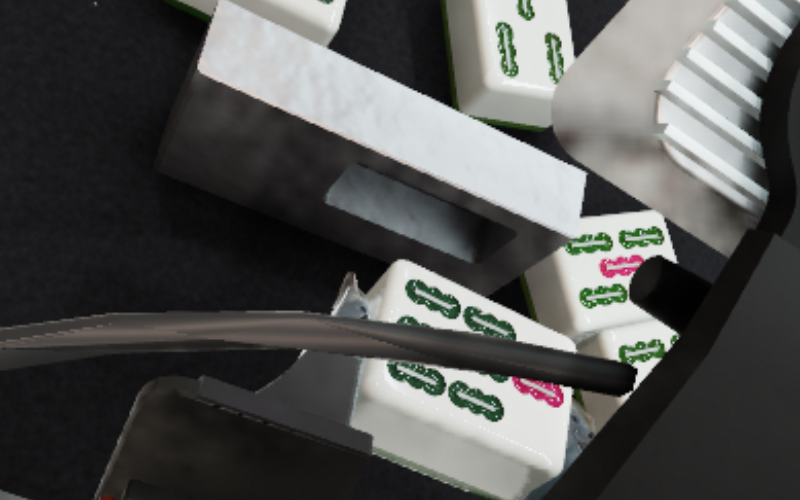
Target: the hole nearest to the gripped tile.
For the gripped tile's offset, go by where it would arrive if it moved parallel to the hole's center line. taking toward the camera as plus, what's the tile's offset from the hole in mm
+25.7 mm

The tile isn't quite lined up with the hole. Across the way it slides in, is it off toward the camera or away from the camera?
toward

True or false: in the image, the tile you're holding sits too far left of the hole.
False

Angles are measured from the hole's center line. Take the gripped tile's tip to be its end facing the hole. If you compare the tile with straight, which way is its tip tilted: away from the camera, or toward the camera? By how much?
Away from the camera, 12 degrees

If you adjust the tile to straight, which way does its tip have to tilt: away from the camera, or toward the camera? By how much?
Toward the camera, 12 degrees
